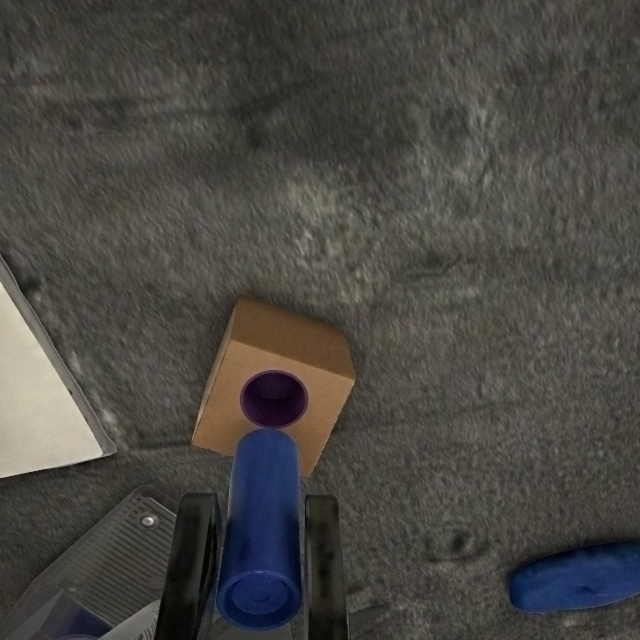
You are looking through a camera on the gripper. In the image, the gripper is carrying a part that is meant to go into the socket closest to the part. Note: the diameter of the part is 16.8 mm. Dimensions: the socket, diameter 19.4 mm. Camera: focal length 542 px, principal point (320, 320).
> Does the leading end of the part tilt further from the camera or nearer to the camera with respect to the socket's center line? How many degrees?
0°
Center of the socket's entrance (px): (274, 400)
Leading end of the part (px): (266, 454)
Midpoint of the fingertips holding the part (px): (264, 519)
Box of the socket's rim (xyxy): [243, 372, 305, 426]
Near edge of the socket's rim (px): (275, 372)
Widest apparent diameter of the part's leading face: 64 px
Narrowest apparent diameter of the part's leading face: 52 px
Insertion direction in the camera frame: [-0.07, -0.39, 0.92]
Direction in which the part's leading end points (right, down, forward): [-0.06, -0.39, 0.92]
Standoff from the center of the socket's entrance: 28.4 mm
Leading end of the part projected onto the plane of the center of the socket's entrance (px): (268, 398)
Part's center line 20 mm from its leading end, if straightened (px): (264, 509)
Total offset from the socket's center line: 1.8 mm
